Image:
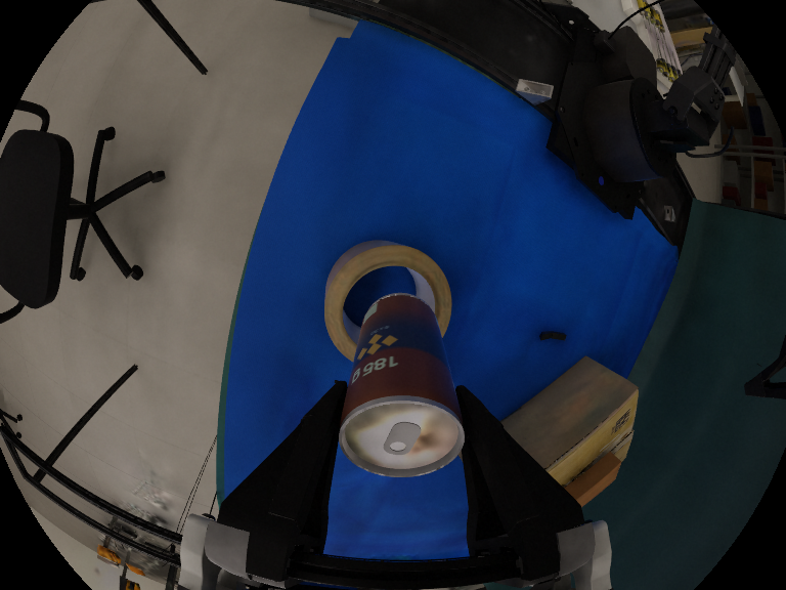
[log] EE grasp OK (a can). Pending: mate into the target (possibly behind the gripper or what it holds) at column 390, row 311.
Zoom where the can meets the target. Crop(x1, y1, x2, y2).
crop(270, 170, 590, 490)
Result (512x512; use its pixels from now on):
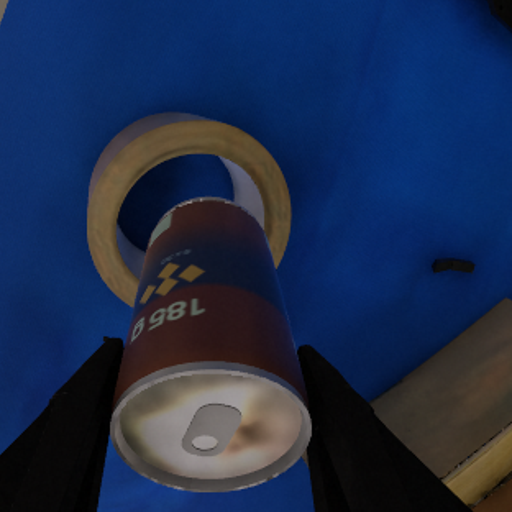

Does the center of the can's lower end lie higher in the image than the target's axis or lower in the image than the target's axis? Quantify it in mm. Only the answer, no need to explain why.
1 mm higher

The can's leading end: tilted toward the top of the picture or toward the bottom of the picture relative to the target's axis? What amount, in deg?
7° up

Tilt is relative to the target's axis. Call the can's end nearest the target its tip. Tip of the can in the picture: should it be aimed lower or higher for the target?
lower

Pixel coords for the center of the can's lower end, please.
(208, 250)

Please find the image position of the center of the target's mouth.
(192, 227)

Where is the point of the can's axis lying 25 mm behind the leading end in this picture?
(208, 280)

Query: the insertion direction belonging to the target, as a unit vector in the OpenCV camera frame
[-0.22, -0.26, 0.94]

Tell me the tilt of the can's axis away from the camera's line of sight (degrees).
28

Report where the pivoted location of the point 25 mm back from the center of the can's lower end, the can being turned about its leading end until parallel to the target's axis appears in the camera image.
(224, 273)

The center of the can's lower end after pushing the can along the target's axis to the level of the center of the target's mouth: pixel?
(192, 226)
